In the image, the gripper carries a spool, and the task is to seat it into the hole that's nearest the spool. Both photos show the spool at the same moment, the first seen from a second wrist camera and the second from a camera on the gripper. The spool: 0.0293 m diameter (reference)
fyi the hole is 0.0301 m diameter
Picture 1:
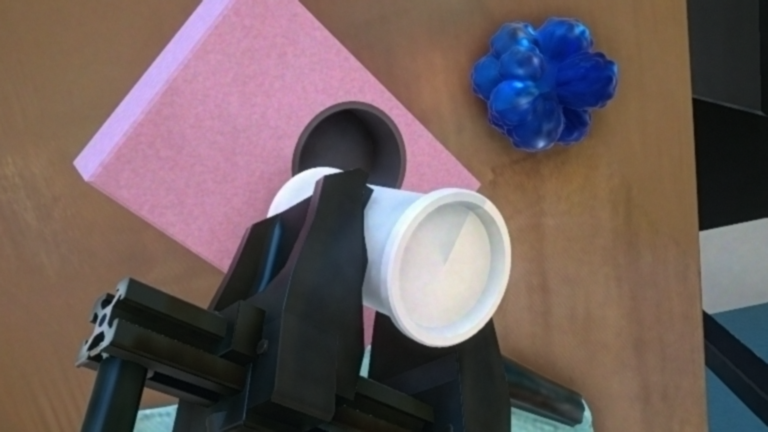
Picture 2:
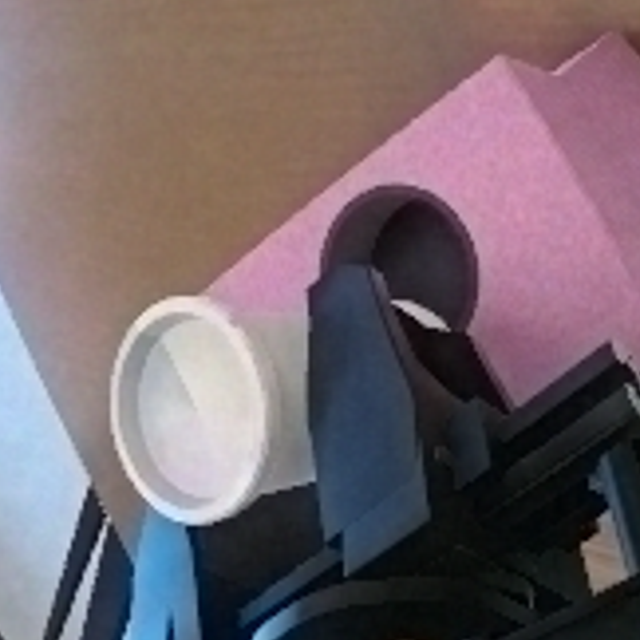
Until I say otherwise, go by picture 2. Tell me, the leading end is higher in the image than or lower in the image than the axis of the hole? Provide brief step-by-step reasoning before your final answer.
Leading end at [394, 387], hole at [395, 276]
Gap along the axis ≈ 12.9 mm
Pushed straight in, it lands at [430, 375]
Its miss has a component of 104.7 px down in the image
Scale that way ≈ 5.53 px/mm
Offset = 104.7 / 5.53 = 18.9 mm
Answer: lower

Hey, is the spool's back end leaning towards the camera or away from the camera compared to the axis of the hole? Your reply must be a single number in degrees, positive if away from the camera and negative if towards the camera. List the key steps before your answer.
If it were straight, the spool would be seen about 32° from end-on
It's seen about 33° from end-on
Its back end leans 33 - 32 = 1° away from the camera, so its leading end points towards the camera
Answer: 1

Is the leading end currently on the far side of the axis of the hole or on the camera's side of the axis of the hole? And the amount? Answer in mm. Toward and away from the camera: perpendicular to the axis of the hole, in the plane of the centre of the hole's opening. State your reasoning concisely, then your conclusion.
Picture 2: leading end at [394, 387], hole at [395, 276]
Picture 1: leading end at [320, 228], hole at [351, 166]
Let g be the gap along the axis, d the offset away from picture 2's camera, and s the offset downward in picture 2
s ≈ 18.9 mm
In picture 2 it looks 2.5 mm out along the axis: 0.51 g + 0.85 d - 0.1 s = 2.5
In picture 1 it looks -2.5 mm out along the axis: 0.47 g - 0.69 d - 0.55 s = -2.5
Solving: g = 13.0 mm, d = -2.6 mm
Answer: 2.6 mm to the camera's side

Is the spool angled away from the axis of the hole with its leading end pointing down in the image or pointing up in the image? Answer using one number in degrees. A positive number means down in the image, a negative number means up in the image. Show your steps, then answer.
Leading end at [394, 387]
30 mm back along its center line: [279, 400]
If it were straight, that would be at [286, 422]
The difference has a component of 22.8 px up in the image
At about 7.03 px/mm, that's 22.8 / 7.03 = 3.2 mm
Its back end leans asin(3.2 / 30) = 6° that way, so its leading end points down in the image
Answer: 6
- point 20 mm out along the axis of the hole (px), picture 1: [389, 178]
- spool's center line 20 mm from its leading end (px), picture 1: [365, 242]
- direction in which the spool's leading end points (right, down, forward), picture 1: [-0.57, -0.14, 0.81]
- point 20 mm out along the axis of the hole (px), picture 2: [333, 284]
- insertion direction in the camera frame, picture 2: [0.54, -0.19, 0.82]
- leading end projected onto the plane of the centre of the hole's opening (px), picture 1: [299, 216]

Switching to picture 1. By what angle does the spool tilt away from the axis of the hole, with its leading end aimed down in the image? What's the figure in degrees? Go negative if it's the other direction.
6

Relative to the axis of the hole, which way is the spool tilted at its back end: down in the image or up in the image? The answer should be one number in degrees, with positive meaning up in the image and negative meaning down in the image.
6

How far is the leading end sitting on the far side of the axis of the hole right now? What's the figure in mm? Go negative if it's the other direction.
-8.0

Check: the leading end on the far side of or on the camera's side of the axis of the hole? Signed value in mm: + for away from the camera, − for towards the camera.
-8.0

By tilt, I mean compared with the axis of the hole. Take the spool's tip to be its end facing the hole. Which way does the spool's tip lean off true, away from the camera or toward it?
Toward
